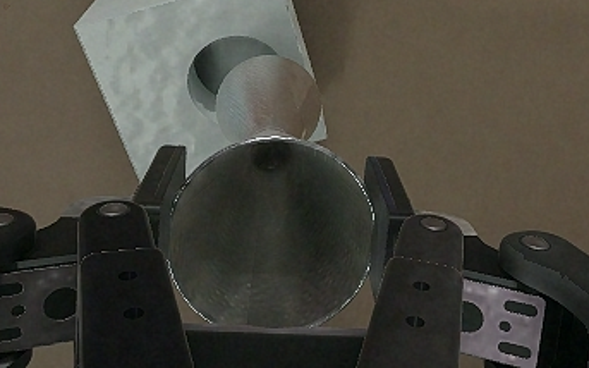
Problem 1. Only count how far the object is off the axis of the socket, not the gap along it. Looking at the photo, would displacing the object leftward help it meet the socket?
Yes

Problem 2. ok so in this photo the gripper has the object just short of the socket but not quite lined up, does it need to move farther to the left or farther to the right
farther to the left

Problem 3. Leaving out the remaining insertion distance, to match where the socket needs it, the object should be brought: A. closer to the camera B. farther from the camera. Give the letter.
B

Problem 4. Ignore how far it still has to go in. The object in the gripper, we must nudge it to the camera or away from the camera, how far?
Away from the camera, 1.5 mm.

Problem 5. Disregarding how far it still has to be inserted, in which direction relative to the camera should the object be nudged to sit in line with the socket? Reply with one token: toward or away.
away

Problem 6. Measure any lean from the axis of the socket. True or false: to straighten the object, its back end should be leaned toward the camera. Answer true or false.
false

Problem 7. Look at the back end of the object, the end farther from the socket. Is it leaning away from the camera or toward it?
Toward it
